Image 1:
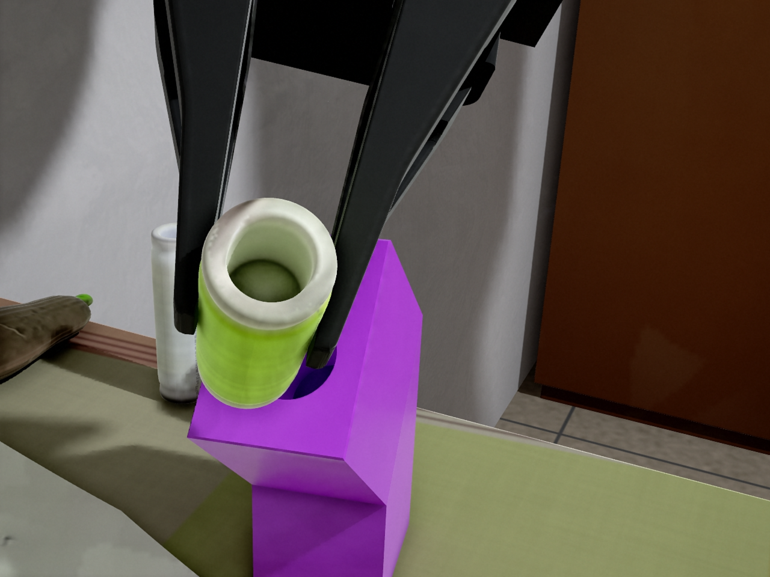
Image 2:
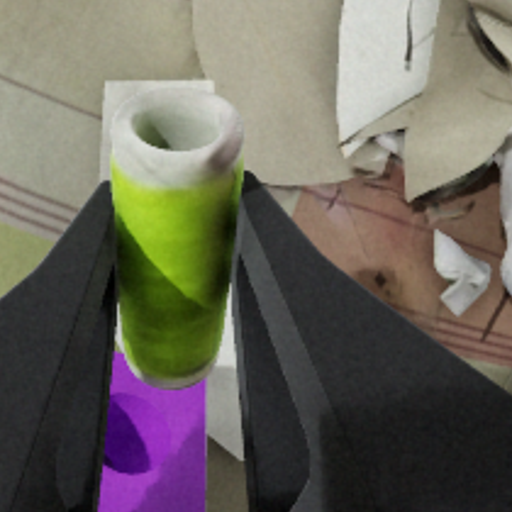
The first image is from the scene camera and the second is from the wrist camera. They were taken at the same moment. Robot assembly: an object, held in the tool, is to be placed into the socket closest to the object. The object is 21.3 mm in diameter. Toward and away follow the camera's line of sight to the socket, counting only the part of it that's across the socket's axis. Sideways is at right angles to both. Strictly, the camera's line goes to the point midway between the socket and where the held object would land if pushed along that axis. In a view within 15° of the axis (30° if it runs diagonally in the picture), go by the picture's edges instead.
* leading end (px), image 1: (246, 362)
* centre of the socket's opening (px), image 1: (291, 354)
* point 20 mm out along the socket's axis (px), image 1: (266, 323)
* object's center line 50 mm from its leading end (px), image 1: (263, 289)
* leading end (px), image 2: (171, 353)
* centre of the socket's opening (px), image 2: (127, 433)
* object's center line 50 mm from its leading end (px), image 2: (176, 193)
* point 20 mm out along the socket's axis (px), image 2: (160, 402)
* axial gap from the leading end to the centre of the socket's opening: 25 mm
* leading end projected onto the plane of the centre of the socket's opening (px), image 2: (132, 396)
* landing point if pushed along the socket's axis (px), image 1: (280, 397)
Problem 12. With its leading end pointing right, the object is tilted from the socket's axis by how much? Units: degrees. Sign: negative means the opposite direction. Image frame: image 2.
19
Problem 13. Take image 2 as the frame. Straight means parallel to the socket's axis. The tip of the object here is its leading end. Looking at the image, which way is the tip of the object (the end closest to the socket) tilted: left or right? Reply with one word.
right
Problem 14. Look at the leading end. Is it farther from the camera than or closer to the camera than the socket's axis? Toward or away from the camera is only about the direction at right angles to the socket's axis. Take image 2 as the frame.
farther
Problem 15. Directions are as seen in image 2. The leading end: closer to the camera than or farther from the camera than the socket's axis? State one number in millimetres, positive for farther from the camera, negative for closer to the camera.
9
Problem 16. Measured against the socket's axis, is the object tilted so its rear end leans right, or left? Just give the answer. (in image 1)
right
